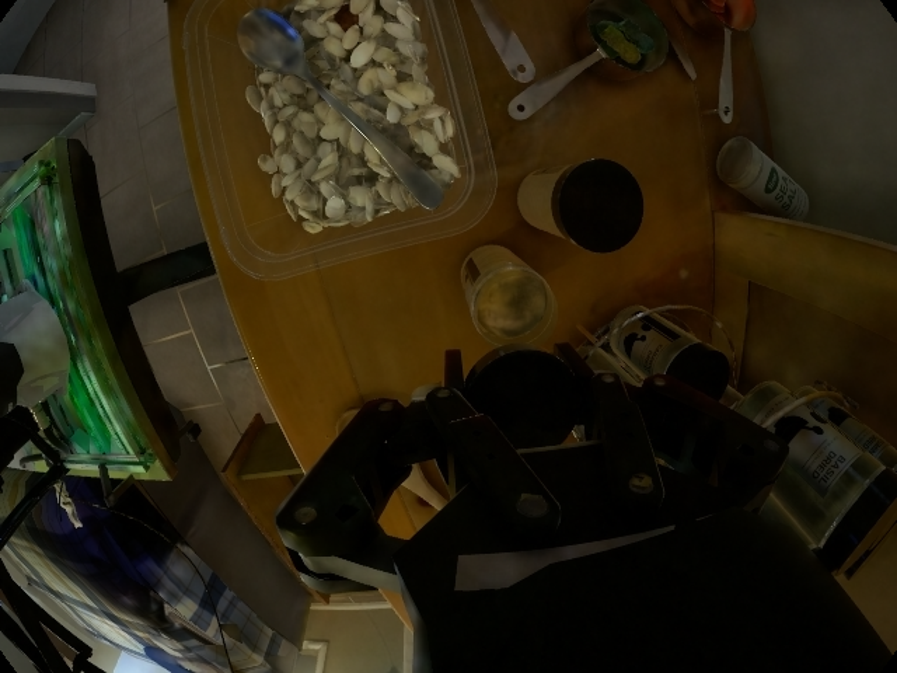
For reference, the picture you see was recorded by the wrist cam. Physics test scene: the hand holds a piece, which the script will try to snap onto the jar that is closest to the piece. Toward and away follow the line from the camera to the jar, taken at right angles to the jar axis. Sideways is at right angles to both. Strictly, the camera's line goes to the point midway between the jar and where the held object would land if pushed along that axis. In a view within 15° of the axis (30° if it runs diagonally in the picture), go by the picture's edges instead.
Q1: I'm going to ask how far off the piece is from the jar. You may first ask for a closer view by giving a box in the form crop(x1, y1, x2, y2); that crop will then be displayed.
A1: crop(360, 220, 600, 460)
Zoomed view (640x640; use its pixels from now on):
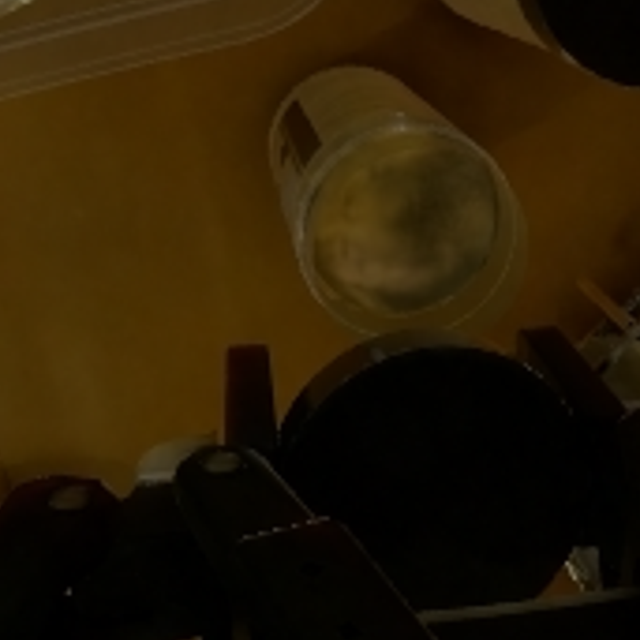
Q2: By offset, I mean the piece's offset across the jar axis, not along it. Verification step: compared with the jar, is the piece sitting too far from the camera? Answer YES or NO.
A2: YES
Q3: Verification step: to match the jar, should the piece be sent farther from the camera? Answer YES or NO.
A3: NO
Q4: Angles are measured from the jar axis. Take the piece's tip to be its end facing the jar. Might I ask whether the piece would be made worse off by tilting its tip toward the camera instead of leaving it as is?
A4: No
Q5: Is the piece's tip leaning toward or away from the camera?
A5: It's leaning away from the camera.
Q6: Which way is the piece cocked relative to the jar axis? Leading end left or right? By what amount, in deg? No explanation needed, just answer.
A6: left, 5°
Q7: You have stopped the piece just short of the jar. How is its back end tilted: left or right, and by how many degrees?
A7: Right, 5°
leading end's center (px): (419, 475)
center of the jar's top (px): (423, 257)
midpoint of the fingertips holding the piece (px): (388, 384)
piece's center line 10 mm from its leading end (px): (435, 500)
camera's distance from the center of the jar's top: 17.7 cm
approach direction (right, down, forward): [-0.05, -0.37, 0.93]
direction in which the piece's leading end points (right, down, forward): [-0.05, -0.19, 0.98]
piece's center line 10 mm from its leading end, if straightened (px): (434, 512)
